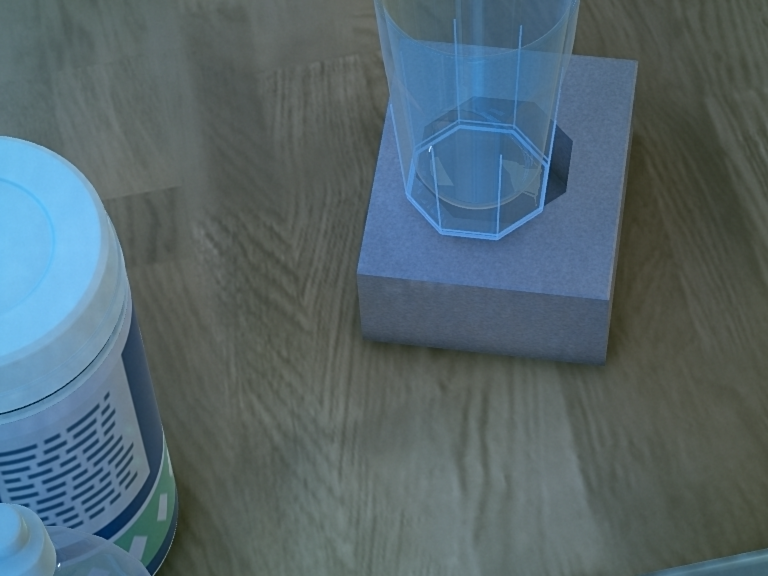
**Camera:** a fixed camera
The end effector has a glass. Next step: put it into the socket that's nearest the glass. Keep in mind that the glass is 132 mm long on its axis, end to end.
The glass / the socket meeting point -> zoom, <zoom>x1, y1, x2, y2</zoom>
<zoom>250, 0, 650, 400</zoom>
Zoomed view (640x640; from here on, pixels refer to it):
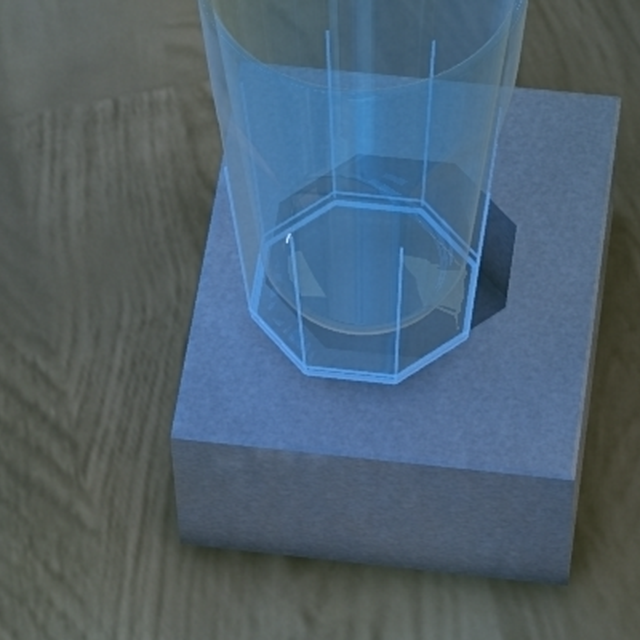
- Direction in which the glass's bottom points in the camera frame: [0.03, 0.55, 0.83]
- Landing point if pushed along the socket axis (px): (364, 299)
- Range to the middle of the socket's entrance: 106.7 cm
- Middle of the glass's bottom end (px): (364, 293)
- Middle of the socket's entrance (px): (391, 254)
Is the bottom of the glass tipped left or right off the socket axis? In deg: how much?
Left, 0.5°
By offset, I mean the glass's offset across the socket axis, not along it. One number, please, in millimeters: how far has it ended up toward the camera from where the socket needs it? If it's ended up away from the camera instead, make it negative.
+15 mm
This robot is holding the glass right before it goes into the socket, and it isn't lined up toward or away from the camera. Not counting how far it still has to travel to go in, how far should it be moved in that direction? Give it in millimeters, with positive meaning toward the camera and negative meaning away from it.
-15 mm
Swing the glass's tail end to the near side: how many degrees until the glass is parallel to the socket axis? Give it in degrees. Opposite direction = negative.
+0.7
